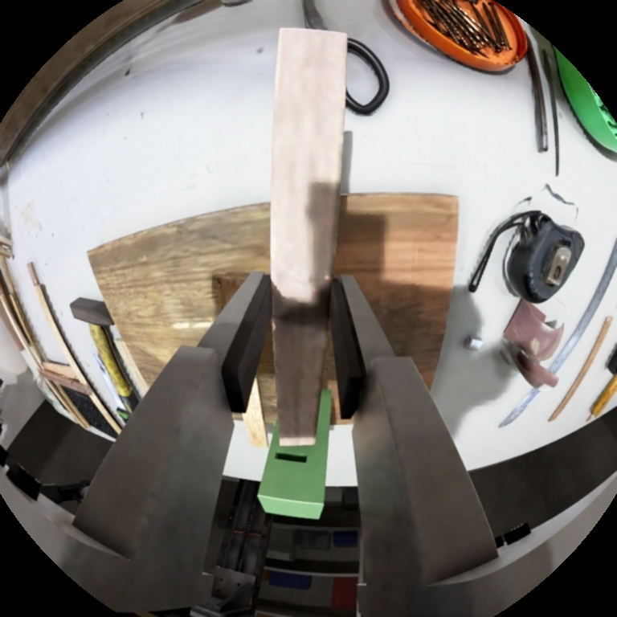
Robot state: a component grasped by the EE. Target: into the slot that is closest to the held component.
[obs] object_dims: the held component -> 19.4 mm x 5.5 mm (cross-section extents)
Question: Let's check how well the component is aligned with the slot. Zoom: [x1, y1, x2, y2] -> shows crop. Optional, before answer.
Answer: [230, 340, 360, 470]
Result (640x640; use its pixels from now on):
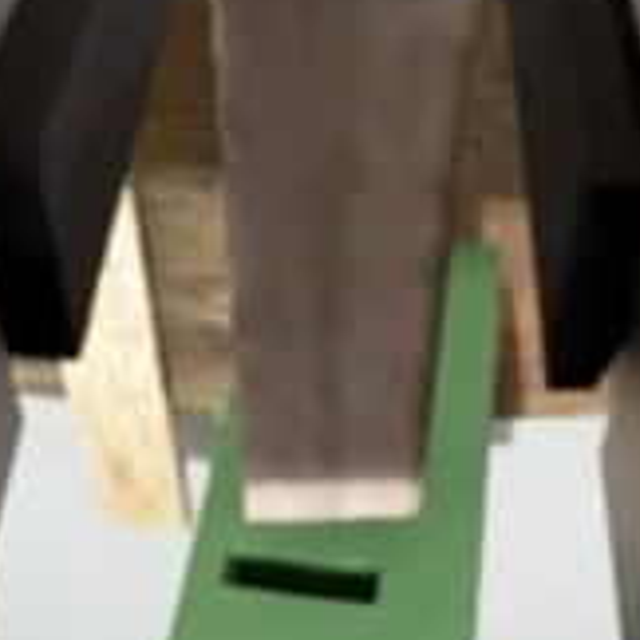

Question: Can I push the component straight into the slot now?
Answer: No. Twist the component 11° clockwise, as seen from its back end. Move the component 4 mm left and 2 mm to the far side. Then push it straight in.
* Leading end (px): (332, 500)
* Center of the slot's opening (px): (301, 575)
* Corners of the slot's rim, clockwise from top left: (229, 544), (381, 564), (376, 605), (220, 584)
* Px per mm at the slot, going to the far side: 6.5
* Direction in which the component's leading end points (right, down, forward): [-0.04, 0.88, 0.48]
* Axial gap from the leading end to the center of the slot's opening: 24 mm
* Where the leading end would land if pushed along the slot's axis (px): (332, 589)
